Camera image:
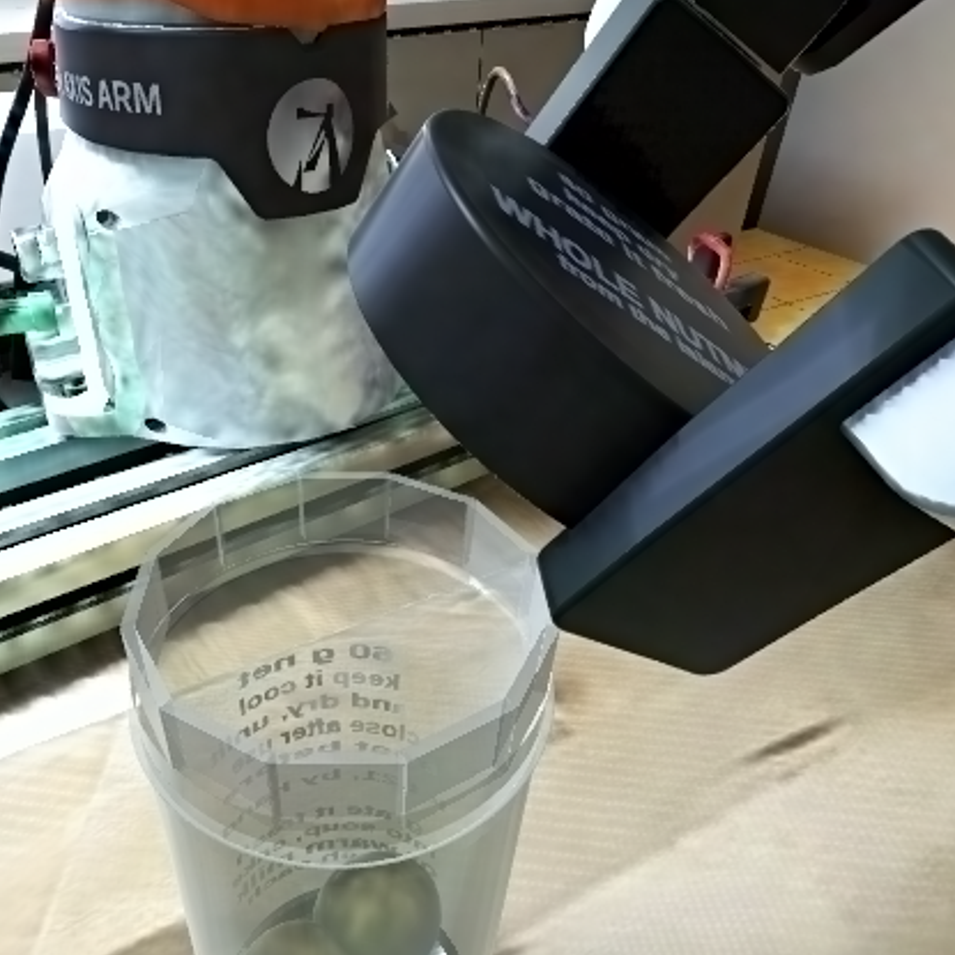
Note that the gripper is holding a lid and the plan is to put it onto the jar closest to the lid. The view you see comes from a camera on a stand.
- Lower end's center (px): (546, 375)
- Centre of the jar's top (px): (341, 588)
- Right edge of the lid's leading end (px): (715, 492)
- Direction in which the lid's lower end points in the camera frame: [-0.53, 0.59, 0.60]
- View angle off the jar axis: 48.2°
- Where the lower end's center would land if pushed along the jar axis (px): (527, 498)

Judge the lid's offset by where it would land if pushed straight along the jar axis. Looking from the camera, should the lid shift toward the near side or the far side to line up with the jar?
Near side

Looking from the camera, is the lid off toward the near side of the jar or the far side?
Far side

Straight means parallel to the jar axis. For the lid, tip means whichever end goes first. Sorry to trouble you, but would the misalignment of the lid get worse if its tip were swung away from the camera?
Yes

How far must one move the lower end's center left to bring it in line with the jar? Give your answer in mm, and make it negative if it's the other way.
19.7

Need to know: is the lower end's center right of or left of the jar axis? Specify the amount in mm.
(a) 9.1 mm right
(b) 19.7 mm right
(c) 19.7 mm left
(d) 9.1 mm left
b
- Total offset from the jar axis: 27.1 mm
